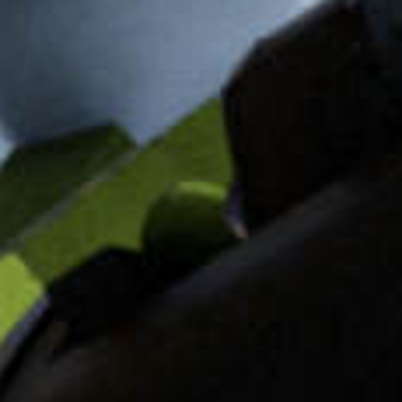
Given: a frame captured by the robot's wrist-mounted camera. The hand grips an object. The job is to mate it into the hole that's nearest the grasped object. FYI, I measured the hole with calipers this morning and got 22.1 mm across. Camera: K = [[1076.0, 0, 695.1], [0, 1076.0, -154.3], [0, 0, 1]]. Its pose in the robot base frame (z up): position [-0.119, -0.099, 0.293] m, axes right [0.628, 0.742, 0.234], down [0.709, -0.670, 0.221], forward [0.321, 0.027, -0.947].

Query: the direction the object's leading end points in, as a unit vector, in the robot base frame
[-0.11, -0.99, -0.10]
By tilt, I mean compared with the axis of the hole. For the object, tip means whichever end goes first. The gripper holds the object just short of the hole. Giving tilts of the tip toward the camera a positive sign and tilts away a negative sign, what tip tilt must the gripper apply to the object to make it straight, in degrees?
-22°
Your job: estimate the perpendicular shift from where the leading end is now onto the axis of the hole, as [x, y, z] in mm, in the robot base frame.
[0.0, 0.1, -0.3]
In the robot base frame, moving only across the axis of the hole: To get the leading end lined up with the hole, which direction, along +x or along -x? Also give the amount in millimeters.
0.0 mm
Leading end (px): (238, 217)
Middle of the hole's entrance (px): (198, 239)
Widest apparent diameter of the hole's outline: 121 px
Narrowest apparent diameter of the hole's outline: 111 px
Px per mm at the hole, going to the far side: 5.1
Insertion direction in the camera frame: [-0.77, 0.50, 0.40]
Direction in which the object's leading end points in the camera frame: [-0.82, 0.57, 0.03]
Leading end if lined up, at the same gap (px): (238, 215)
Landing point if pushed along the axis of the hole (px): (198, 241)
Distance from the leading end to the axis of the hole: 0.3 mm
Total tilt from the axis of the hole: 22°
